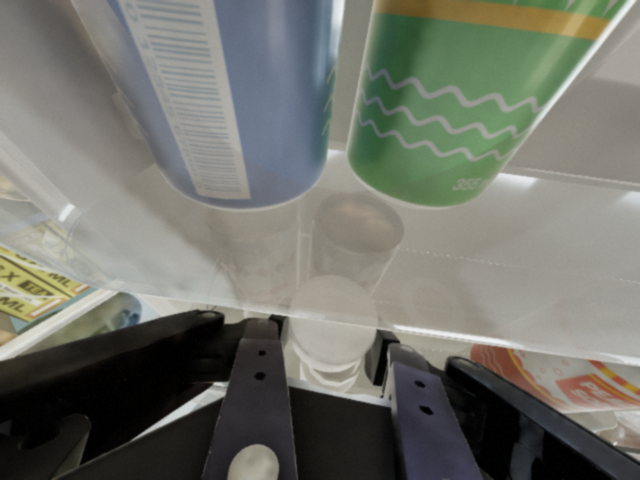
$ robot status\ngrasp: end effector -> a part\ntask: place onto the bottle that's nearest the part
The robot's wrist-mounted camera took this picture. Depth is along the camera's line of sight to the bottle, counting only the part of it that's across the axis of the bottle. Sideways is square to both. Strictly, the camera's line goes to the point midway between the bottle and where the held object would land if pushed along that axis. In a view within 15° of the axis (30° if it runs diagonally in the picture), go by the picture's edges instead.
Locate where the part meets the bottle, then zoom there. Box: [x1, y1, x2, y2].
[250, 270, 400, 420]
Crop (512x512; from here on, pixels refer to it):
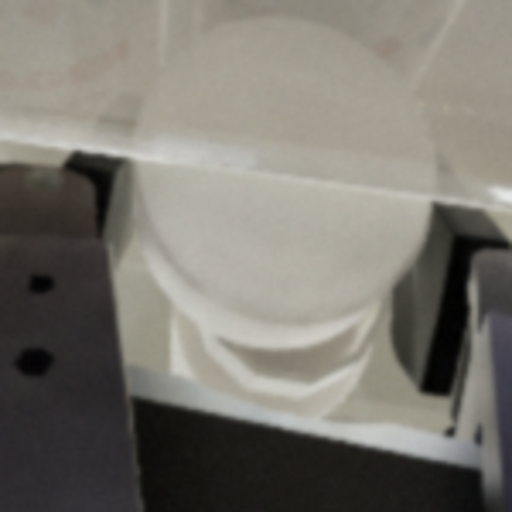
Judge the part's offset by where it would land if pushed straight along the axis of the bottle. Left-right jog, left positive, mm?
-8.4 mm
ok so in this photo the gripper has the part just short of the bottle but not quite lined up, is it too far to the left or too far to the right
too far to the left
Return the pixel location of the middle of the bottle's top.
(292, 265)
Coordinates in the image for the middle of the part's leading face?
(270, 189)
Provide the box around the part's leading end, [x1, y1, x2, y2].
[132, 64, 406, 349]
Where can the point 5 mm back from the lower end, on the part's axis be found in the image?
(274, 179)
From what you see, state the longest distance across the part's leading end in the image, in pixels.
289 px
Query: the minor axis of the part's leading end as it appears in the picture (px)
268 px
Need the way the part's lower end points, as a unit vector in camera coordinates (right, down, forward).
[-0.09, 0.63, 0.77]
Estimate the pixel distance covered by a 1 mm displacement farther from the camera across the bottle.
5.4
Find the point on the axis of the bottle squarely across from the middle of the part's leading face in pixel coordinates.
(321, 207)
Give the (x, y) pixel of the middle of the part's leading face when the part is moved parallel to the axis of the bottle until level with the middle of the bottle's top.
(250, 250)
